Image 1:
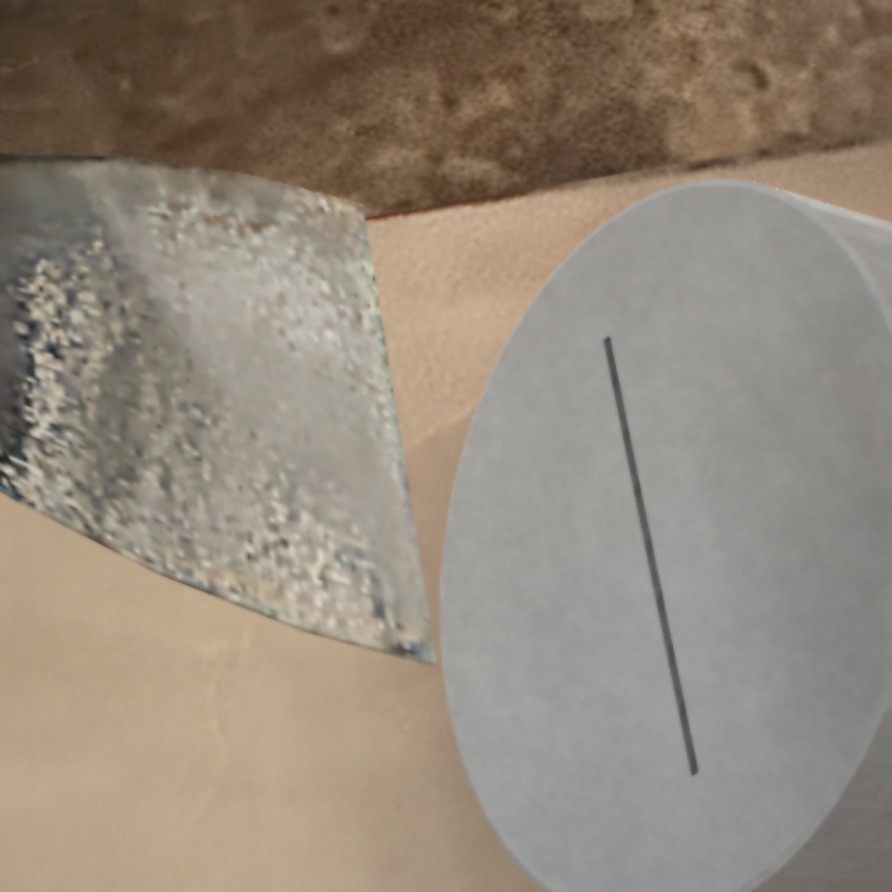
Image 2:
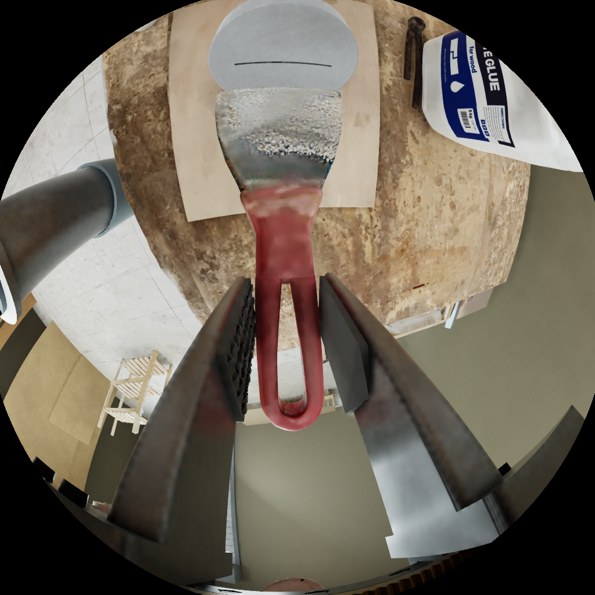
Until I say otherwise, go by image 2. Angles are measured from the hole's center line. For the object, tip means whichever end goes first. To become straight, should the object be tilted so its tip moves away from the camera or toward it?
It should be tilted so its tip moves toward the camera.

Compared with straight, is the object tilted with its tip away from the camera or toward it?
It's tilted with its tip away from the camera.

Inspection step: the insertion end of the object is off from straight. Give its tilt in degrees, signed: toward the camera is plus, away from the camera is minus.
-4°

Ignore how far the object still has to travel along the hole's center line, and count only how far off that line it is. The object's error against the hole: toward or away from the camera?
Toward

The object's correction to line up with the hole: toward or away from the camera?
Away

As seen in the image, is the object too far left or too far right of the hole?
Too far left
